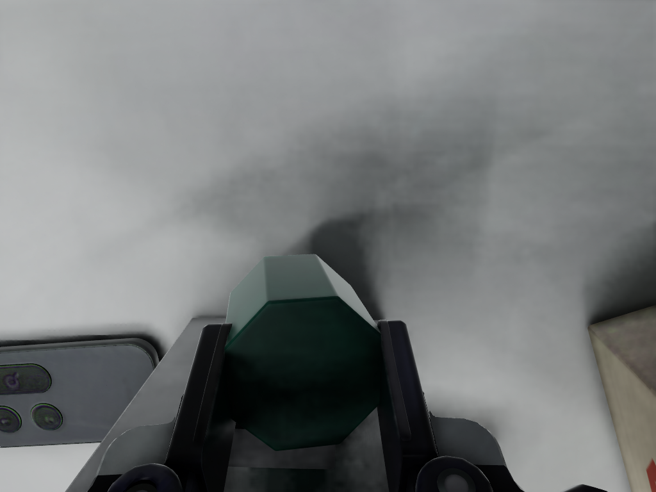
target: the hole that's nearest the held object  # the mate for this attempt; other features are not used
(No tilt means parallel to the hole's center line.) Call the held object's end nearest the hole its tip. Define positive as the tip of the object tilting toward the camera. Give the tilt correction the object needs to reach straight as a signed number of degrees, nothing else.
-3
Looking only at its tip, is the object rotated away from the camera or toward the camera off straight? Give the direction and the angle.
Toward the camera, 3°
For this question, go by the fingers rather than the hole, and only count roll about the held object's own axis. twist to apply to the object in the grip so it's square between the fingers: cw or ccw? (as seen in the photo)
cw
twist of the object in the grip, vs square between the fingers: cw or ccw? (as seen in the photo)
ccw
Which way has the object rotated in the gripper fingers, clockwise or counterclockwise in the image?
Counterclockwise
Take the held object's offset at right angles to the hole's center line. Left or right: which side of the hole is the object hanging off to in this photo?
right
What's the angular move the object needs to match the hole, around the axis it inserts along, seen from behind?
11 degrees clockwise
